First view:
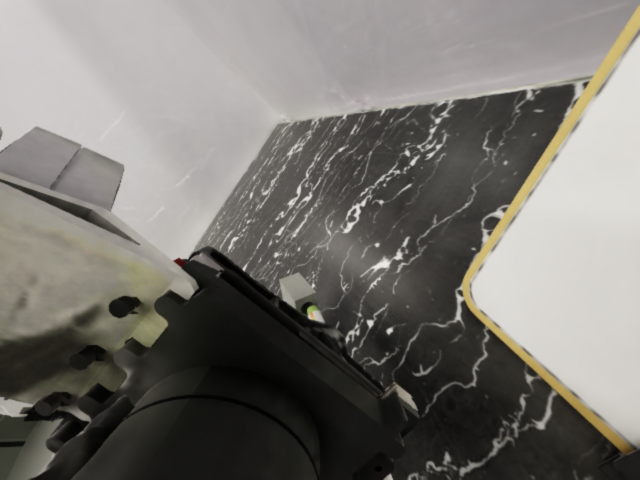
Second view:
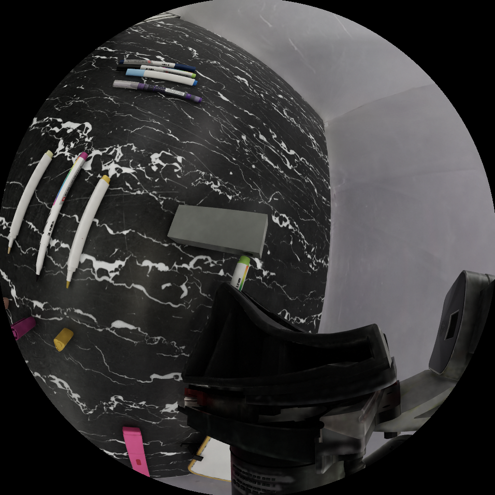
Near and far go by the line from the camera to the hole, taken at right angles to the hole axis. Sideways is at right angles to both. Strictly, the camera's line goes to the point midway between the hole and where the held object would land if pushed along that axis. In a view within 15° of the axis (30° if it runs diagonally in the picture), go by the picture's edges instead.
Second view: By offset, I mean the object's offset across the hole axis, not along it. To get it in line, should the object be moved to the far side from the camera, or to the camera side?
To the camera side, 2.8 mm.
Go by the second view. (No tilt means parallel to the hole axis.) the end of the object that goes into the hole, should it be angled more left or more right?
left
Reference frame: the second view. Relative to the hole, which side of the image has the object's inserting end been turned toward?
Right
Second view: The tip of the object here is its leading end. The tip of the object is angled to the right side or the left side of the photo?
It is angled to the right side.
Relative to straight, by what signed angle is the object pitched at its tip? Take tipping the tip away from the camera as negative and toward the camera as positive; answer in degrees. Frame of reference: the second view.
-9.9°
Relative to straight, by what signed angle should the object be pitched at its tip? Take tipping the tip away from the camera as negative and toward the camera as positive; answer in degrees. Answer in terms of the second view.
+9.9°
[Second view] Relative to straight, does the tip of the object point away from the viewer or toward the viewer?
away
